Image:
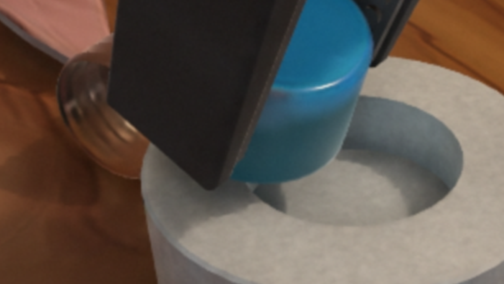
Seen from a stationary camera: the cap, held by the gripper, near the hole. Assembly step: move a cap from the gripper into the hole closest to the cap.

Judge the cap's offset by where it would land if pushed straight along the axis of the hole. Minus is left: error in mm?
-16 mm
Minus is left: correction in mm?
16 mm
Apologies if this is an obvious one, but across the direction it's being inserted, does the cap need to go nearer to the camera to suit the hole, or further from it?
nearer
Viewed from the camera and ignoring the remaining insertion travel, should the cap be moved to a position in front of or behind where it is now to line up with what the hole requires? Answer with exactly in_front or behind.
in_front
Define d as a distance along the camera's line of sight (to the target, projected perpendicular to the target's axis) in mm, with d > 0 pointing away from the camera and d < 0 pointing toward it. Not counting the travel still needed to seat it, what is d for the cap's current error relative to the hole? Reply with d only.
6
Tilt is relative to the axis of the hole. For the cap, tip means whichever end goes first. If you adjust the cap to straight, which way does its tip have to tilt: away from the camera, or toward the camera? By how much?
Toward the camera, 13 degrees
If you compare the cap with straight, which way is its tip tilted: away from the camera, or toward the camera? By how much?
Away from the camera, 13 degrees
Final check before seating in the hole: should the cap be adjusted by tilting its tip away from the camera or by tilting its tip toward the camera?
It should be adjusted by tilting its tip 13° toward the camera.
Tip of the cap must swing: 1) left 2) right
2
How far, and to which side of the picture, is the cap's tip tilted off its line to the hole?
13° to the left
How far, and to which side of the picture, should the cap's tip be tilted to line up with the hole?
13° to the right
